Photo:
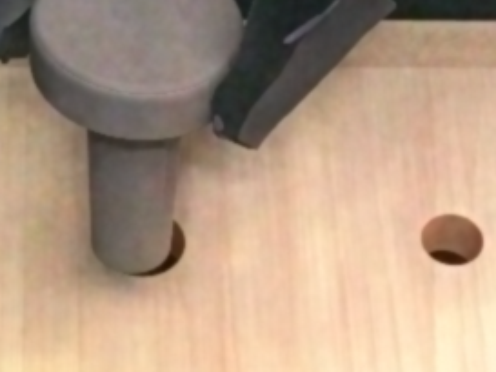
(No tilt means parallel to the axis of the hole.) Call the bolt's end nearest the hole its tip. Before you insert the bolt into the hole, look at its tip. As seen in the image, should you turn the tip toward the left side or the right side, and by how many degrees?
The right side, 4 degrees
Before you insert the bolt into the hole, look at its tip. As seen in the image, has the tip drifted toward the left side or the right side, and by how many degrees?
The left side, 4 degrees
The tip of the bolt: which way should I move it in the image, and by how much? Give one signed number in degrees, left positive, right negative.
-4°
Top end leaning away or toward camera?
away
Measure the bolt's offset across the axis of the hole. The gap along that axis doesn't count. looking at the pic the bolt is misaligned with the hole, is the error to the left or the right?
to the left
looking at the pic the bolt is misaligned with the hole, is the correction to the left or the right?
to the right
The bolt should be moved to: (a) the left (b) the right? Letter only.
b
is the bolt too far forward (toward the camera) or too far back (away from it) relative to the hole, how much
too far forward, 4 mm
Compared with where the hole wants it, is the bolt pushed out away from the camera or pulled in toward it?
Pulled in
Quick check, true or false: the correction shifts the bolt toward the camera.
False
